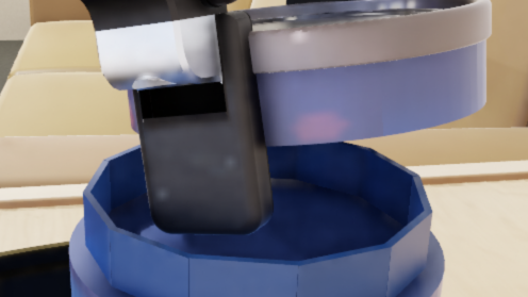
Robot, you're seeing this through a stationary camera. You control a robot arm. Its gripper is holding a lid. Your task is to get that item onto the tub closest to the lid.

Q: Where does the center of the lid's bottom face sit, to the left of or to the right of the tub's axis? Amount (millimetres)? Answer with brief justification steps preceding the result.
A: Leading end at (301, 107), tub at (255, 182)
Gap along the axis ≈ 8.8 mm
Pushed straight on, it lands at (298, 146)
Its miss has a component of 41.4 px to the right
Scale that way ≈ 4.9 px/mm
Offset = 41.4 / 4.9 = 8.4 mm
=> right, 8.4 mm
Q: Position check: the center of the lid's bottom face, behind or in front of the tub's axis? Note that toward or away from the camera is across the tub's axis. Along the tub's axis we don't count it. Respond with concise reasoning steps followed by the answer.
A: Leading end at (301, 107), tub at (255, 182)
Gap along the axis ≈ 8.8 mm
Pushed straight on, it lands at (298, 146)
Its miss has a component of 38.6 px away from the viewer
Scale that way ≈ 1.78 px/mm
Offset = 38.6 / 1.78 = 21.7 mm
=> behind
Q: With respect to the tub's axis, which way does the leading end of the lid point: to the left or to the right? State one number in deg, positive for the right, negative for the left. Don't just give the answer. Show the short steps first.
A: Leading end at (301, 107)
10 mm back along its center line: (298, 61)
If it were straight, that would be at (304, 62)
The difference has a component of 5.6 px to the left
At about 4.83 px/mm, that's 5.6 / 4.83 = 1.2 mm
Its upper end leans asin(1.2 / 10) = 7° that way, so its leading end points to the right
=> 7
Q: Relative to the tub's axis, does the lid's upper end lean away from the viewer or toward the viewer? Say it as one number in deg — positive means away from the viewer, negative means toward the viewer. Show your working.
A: If it were straight, the lid would be seen about 73° from end-on
It's seen about 80° from end-on
Its upper end leans 80 - 73 = 7° away from the viewer, so its leading end points toward the viewer
=> 7
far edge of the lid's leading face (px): (301, 82)
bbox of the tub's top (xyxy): [86, 128, 429, 263]
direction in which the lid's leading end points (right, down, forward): [0.10, 0.97, 0.24]
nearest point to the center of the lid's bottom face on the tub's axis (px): (257, 140)
